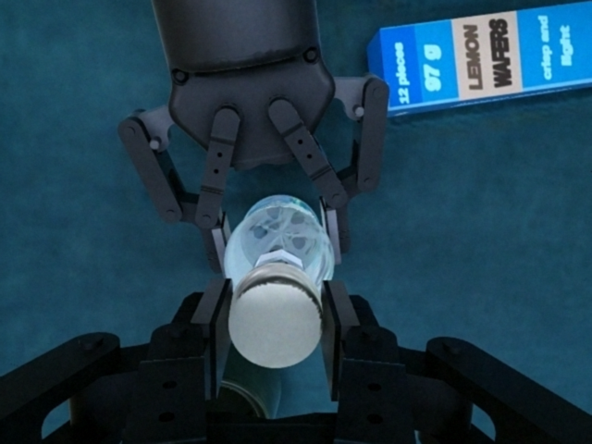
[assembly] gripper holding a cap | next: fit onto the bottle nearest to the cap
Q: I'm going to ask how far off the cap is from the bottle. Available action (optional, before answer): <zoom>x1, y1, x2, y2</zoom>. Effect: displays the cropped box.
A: <zoom>190, 200, 340, 350</zoom>
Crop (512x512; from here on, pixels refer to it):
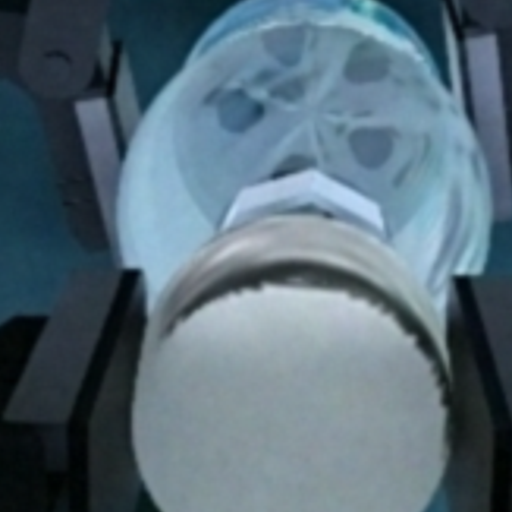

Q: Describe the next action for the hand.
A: Swing the cap's tail end 6 deg toward the top of the picture, pivoting on its leading end. Shift the cap 2.6 mm toward the bottom of the picture. Then guide it straight on.

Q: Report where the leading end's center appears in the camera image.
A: [294, 351]

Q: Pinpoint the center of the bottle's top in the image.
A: [301, 292]

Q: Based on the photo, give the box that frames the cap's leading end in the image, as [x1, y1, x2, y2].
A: [150, 213, 438, 485]

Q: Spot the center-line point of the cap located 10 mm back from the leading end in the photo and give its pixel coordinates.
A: [294, 391]

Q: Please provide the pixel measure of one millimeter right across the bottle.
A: 8.0

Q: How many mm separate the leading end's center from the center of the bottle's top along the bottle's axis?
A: Can't tell exactly from nearly end-on: about 16 to 37 mm. A side view would help.

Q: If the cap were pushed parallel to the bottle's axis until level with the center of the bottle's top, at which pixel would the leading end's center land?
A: [300, 271]
